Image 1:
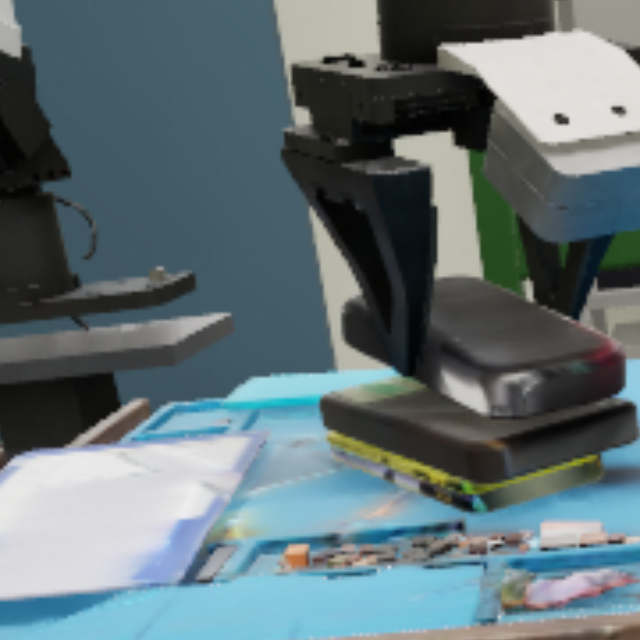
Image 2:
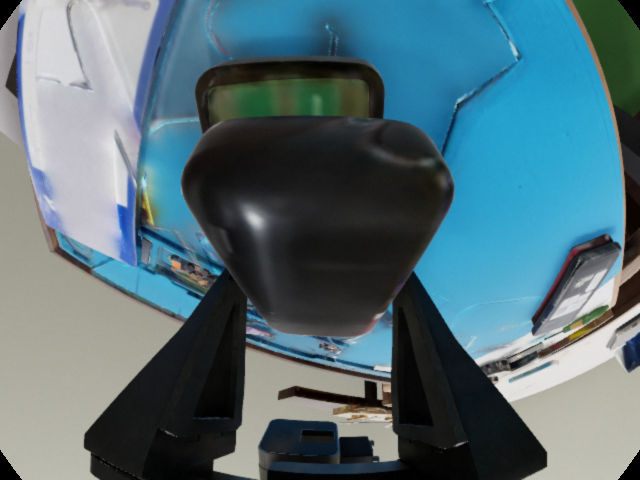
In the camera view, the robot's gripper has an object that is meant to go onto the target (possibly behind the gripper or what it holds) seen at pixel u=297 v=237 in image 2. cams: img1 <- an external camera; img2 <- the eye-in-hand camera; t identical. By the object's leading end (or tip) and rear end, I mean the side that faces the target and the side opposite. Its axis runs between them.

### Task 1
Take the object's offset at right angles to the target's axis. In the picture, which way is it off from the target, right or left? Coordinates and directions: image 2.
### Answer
right
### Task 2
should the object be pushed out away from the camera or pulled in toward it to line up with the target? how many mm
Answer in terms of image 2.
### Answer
pushed out away from the camera, 0.9 mm
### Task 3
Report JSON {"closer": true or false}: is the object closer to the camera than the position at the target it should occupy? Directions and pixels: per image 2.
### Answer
{"closer": true}
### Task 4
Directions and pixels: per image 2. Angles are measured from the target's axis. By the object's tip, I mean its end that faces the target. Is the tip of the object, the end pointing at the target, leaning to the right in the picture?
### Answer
No
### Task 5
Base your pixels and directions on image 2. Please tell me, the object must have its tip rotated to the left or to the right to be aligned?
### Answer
To the right.
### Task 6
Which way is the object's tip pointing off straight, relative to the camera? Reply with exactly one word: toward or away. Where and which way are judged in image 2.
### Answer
toward
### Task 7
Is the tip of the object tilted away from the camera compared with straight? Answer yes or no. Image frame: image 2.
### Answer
no
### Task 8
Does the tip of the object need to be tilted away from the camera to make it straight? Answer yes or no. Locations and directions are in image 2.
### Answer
yes
